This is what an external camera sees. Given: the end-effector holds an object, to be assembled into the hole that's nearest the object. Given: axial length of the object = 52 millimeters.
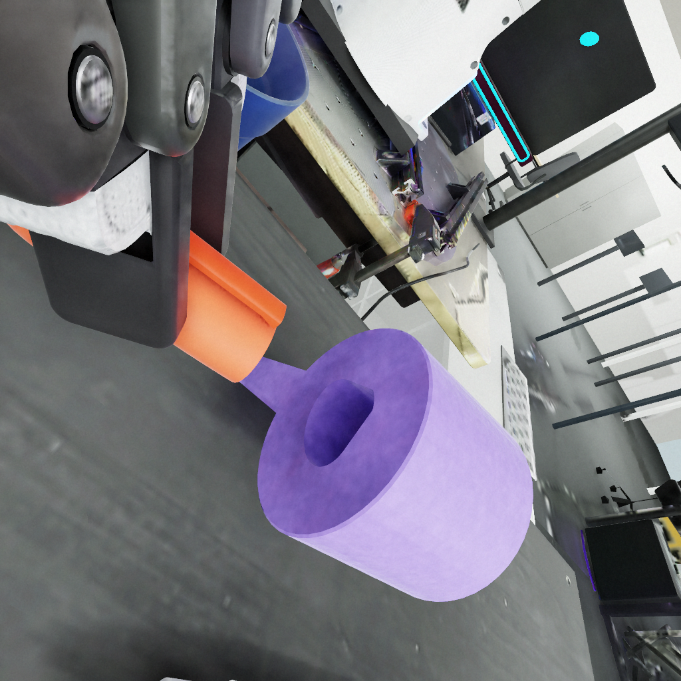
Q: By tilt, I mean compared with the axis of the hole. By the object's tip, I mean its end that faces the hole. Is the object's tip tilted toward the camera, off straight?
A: Yes.
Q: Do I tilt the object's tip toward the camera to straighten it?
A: No.
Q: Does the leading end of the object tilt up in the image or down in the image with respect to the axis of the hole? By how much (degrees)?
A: 2 degrees up
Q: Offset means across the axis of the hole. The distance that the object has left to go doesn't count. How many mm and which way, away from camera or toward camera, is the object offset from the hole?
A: 4 mm away from the camera.
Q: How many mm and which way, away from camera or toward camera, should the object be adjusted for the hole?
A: 4 mm toward the camera.
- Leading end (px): x=257, y=341
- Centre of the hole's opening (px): x=333, y=418
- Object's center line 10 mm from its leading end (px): x=220, y=315
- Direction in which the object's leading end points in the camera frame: [0.70, 0.56, 0.45]
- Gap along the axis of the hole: 26 mm
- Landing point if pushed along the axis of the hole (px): x=334, y=400
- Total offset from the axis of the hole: 6 mm
